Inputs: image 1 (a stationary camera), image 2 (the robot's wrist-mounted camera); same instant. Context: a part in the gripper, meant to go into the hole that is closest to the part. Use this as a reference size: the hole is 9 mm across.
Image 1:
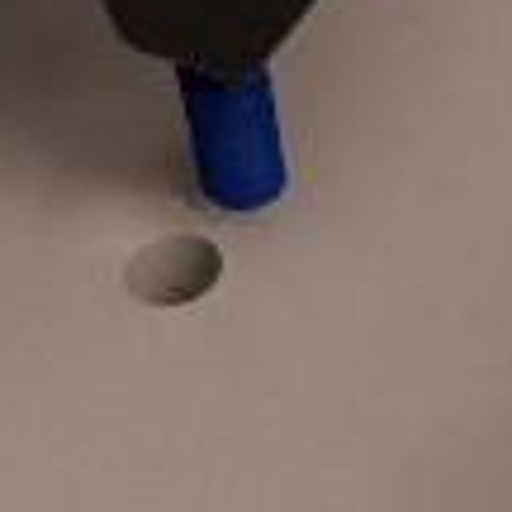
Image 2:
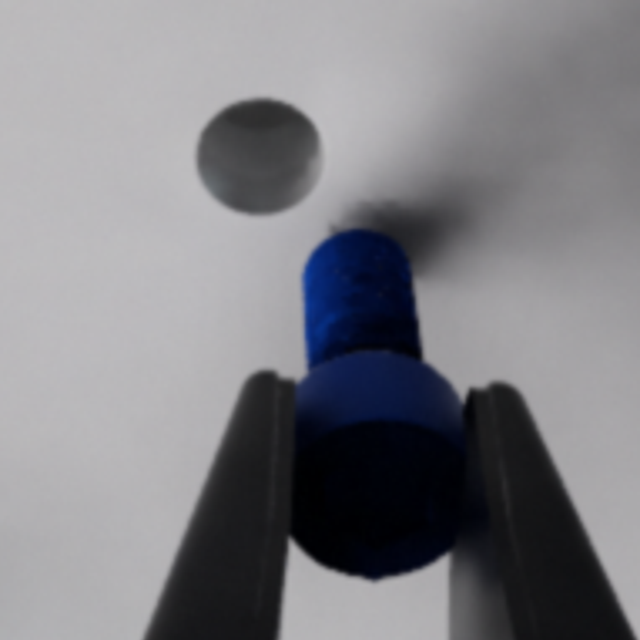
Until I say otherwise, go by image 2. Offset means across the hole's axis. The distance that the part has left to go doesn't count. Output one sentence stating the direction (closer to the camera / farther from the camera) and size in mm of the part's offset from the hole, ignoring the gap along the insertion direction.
The part is 8.9 mm farther from the camera.

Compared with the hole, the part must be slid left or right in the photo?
Left

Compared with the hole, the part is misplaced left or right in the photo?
Right

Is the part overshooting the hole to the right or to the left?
right
